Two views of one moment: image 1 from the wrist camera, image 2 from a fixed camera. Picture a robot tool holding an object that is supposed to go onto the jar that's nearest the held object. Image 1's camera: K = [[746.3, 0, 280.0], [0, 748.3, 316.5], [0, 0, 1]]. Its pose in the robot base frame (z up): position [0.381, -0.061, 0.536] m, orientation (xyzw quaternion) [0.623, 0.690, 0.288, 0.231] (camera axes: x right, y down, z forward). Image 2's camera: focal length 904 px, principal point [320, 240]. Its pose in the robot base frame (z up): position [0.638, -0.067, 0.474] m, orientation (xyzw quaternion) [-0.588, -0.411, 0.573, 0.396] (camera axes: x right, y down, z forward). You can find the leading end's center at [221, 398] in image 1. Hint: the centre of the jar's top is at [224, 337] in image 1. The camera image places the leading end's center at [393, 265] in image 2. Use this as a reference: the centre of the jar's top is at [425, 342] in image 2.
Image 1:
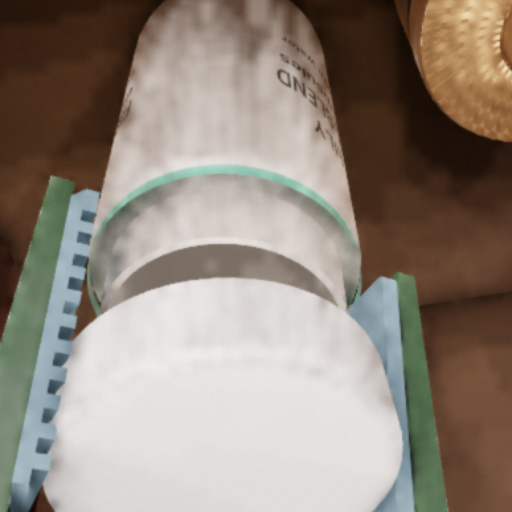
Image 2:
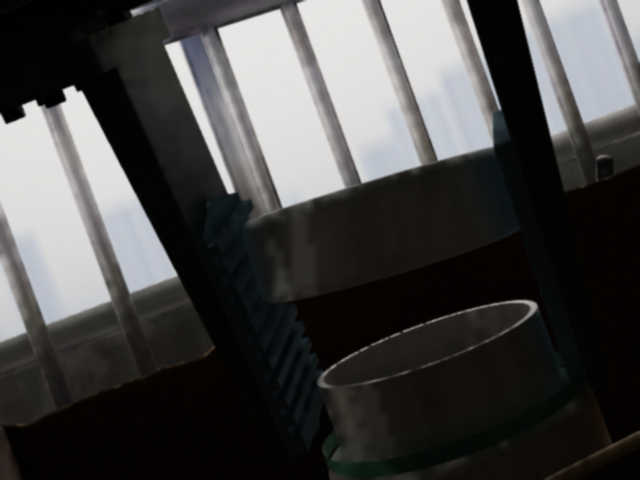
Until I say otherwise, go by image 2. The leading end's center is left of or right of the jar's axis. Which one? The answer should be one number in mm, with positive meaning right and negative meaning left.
-0.6

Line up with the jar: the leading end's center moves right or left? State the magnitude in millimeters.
0.6 mm right

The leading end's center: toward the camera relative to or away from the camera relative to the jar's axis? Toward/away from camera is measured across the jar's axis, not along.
away

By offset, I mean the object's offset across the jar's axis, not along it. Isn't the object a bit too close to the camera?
No

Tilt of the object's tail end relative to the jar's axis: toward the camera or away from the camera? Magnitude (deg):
1° away

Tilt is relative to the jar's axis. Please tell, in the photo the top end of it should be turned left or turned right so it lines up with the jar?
left

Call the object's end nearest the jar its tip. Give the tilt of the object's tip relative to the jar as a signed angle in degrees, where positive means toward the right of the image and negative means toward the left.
-4°
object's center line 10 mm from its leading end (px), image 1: [224, 450]
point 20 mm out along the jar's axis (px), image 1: [223, 430]
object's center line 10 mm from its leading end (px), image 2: [378, 213]
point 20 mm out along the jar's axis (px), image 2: [387, 241]
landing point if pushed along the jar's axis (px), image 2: [421, 341]
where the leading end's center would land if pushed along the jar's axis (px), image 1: [223, 329]

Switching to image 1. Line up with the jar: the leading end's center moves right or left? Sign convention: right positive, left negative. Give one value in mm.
0.4

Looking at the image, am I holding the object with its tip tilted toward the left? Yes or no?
Yes

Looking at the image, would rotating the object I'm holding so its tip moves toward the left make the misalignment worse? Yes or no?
Yes
